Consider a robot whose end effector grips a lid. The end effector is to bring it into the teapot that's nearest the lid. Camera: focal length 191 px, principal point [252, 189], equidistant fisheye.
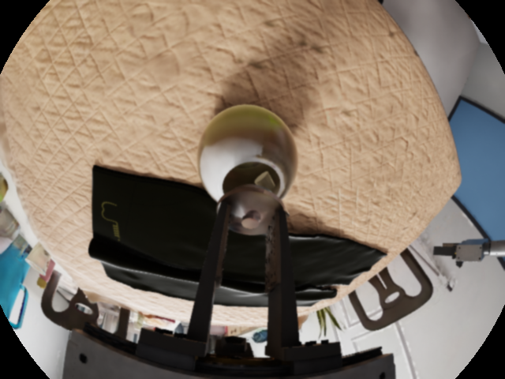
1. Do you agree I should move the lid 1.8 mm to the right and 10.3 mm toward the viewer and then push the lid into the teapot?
Not yet. Swing the lid's rear end 8° to the right and 4° toward the viewer, pivoting on its leading end. Then make that move, and push it straight in.
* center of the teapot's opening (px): [251, 187]
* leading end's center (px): [251, 203]
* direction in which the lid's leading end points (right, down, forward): [0.04, -0.67, 0.74]
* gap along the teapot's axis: 4.6 mm
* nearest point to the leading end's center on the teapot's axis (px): [252, 191]
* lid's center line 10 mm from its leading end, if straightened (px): [252, 213]
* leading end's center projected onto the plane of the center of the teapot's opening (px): [250, 199]
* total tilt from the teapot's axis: 9°
